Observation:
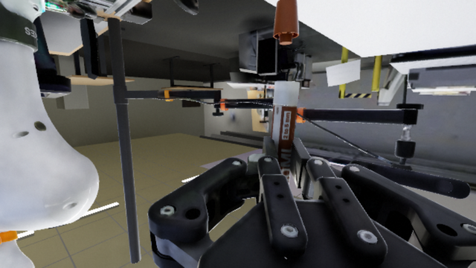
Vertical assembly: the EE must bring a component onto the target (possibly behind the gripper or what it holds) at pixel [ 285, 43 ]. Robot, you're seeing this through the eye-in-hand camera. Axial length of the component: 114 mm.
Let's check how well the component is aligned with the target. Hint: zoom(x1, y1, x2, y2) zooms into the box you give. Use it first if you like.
zoom(240, 10, 370, 140)
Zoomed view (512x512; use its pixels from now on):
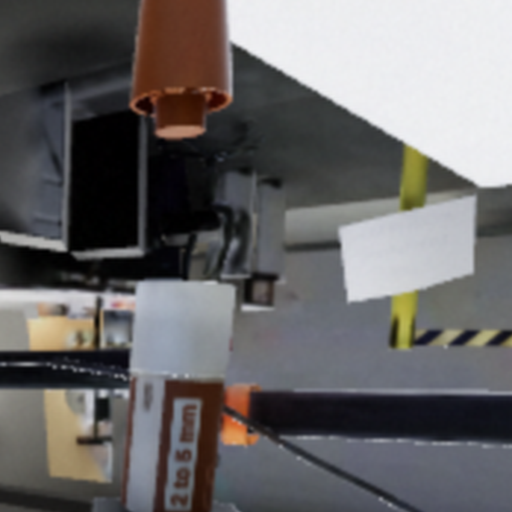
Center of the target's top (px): (179, 132)
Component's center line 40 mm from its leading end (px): (166, 495)
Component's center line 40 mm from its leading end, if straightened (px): (179, 496)
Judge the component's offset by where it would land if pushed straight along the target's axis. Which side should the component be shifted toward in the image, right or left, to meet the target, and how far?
Left, 1.9 mm
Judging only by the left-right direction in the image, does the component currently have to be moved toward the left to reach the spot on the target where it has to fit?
Yes
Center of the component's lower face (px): (186, 283)
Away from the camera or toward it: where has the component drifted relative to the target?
Toward it
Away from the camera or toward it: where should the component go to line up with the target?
Away from it
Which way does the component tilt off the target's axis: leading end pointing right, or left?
Right
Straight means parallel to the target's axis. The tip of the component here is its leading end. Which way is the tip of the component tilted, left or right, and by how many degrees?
Right, 4 degrees
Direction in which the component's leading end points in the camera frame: [0.05, -0.98, -0.19]
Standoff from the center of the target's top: 28.5 mm
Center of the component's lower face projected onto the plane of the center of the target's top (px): (190, 121)
